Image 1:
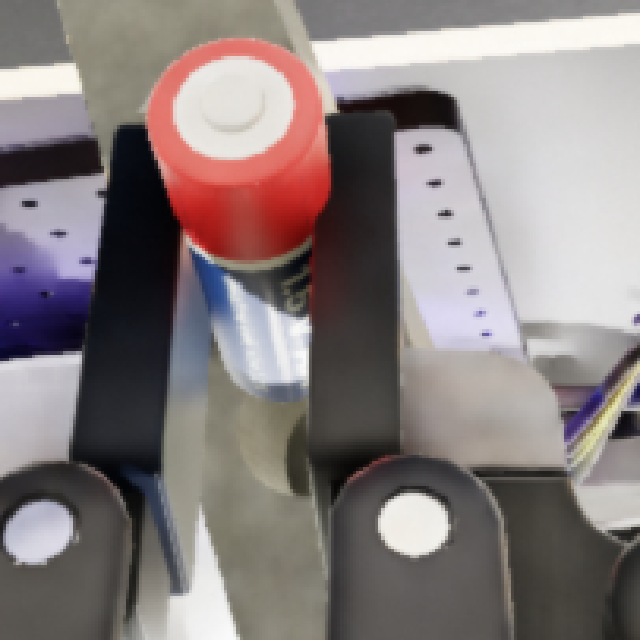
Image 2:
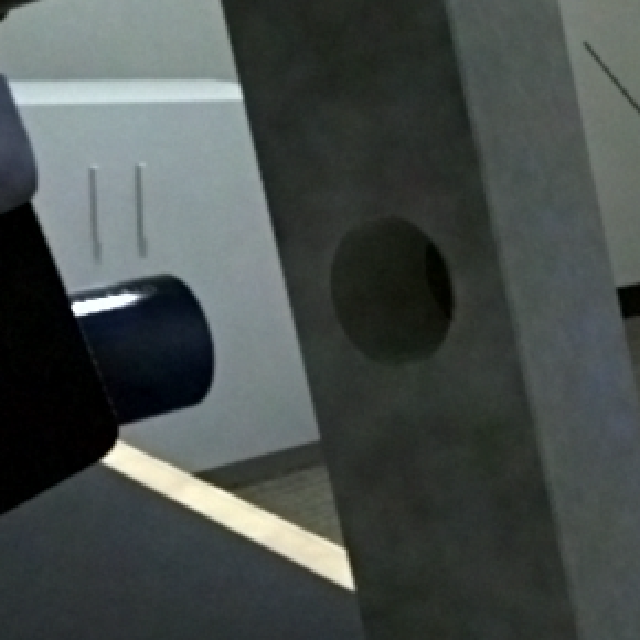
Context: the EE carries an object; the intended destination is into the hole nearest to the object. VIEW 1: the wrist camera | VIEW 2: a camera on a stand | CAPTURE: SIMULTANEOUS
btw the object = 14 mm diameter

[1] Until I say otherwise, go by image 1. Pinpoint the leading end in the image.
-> [284, 343]
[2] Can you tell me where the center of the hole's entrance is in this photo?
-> [305, 422]
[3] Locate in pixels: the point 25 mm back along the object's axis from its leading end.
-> [263, 243]
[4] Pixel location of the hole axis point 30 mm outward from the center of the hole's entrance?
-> [220, 354]
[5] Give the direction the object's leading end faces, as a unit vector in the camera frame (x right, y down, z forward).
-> [0.08, 0.53, 0.84]
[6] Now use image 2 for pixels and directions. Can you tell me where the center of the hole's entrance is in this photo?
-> [390, 292]
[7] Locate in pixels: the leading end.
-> [183, 338]
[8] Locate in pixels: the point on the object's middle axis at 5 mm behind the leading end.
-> [139, 348]
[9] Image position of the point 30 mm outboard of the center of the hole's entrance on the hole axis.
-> [201, 341]
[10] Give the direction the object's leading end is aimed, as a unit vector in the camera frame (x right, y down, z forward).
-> [0.70, -0.21, 0.68]
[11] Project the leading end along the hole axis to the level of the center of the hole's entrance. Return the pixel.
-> [349, 296]
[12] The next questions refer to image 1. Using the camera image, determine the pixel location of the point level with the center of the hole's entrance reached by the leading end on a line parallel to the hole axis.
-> [351, 404]
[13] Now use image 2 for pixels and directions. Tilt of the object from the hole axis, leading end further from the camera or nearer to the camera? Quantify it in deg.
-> 14° nearer
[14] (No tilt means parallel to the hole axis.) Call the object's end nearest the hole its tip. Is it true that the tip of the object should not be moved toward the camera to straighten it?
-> Yes
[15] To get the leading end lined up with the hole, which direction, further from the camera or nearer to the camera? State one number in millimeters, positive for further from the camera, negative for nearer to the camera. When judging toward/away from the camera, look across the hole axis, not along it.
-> -6.3
